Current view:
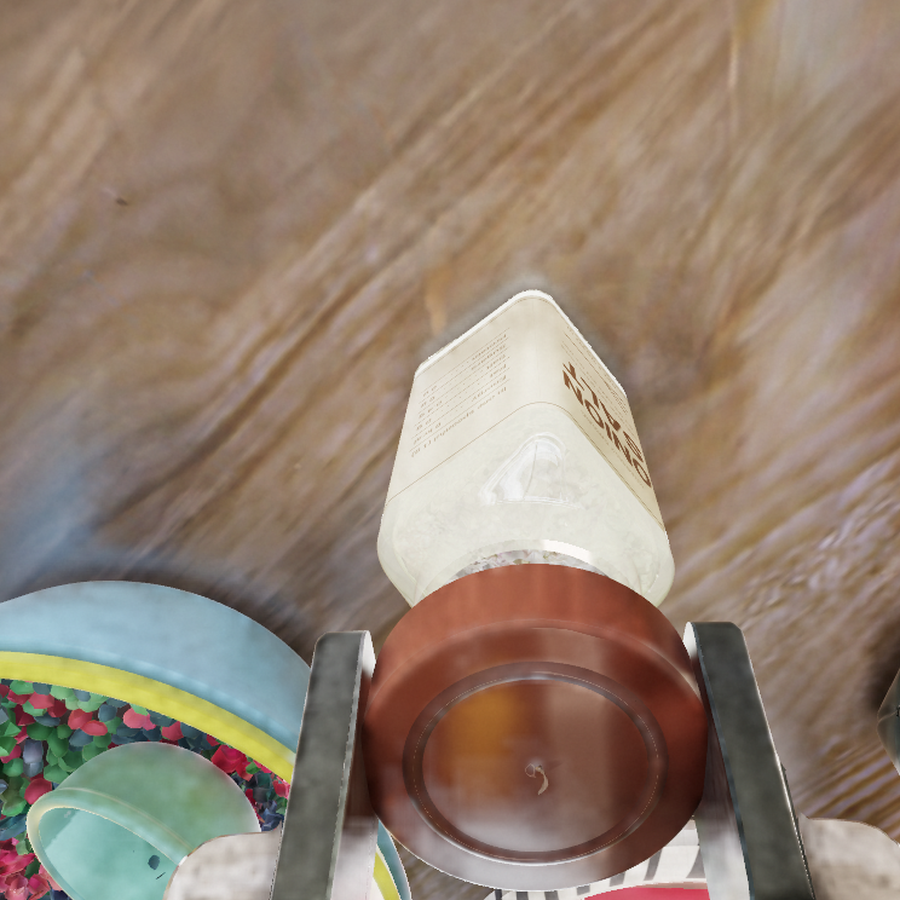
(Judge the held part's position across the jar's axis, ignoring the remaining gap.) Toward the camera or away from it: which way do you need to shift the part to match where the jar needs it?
Away
